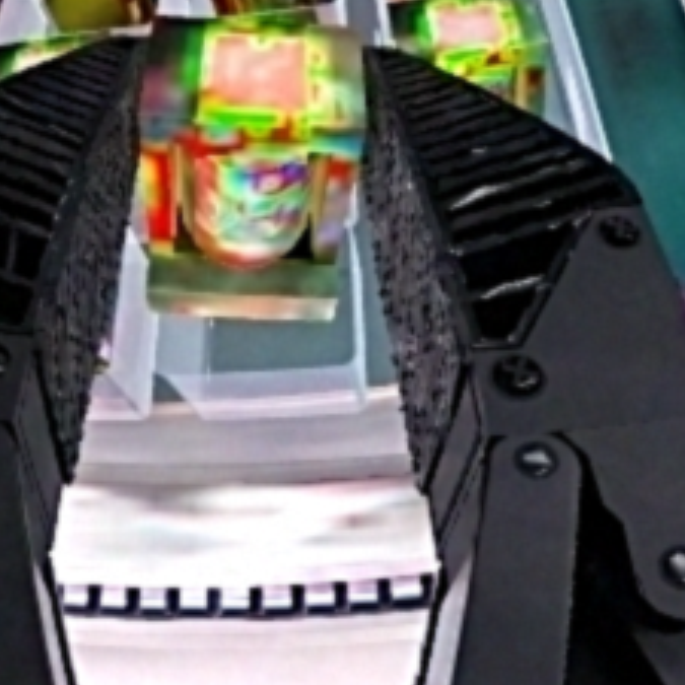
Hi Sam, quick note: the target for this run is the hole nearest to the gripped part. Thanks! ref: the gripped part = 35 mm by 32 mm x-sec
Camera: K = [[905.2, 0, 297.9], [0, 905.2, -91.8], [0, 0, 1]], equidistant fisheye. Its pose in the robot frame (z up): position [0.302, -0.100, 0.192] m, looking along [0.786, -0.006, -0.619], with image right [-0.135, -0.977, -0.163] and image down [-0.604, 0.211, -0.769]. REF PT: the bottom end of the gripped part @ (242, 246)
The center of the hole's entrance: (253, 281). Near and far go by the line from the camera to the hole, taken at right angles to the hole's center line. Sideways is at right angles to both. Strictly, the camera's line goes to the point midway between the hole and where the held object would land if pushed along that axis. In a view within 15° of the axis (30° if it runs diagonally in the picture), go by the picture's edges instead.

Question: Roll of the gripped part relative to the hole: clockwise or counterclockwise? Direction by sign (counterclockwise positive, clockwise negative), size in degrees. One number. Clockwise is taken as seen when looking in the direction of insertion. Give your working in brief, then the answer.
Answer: Across its leading end, its midline runs from (173, 242) to (310, 249)
Matched to the hole, that would run from (173, 242) to (310, 249)
So it's rolled about 0°
Final answer: 0
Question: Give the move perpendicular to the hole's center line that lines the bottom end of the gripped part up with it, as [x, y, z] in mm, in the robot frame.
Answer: [-0.5, 0.6, 0.0]
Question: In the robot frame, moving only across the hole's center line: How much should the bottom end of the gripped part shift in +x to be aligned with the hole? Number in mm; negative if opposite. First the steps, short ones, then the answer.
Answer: Move right ≈ -0.7 mm, along [0.25, -0.97, 0.00]
Move away from the camera ≈ -0.3 mm, along [0.97, 0.25, 0.00]
x: -0.7 × 0.25 + -0.3 × 0.97 = -0.5 mm
Final answer: -0.5
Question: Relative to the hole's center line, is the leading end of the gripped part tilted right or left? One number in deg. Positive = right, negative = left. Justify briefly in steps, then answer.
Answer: Leading end at (242, 246)
50 mm back along its center line: (253, 78)
If it were straight, that would be at (171, 79)
The difference has a component of 75.8 px right
At about 6.74 px/mm, that's 75.8 / 6.74 = 11.2 mm
Its tail end leans asin(11.2 / 50) = 13° that way, so its leading end points left
Final answer: -13
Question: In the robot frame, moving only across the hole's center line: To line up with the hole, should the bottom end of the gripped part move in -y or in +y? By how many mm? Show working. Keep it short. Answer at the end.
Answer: Move right ≈ -0.7 mm, along [0.25, -0.97, 0.00]
Move away from the camera ≈ -0.3 mm, along [0.97, 0.25, 0.00]
y: -0.7 × -0.97 + -0.3 × 0.25 = 0.6 mm
Final answer: +y, 0.6 mm
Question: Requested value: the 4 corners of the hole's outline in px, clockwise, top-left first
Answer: (164, 205), (349, 189), (358, 365), (148, 375)
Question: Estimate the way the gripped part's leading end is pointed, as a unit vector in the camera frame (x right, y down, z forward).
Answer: [-0.08, 0.78, 0.62]
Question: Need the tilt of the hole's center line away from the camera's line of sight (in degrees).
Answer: 30 deg
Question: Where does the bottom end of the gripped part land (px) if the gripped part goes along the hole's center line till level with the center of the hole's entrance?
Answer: (256, 278)
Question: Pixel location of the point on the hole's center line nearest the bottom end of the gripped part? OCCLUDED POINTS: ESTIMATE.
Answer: (239, 249)
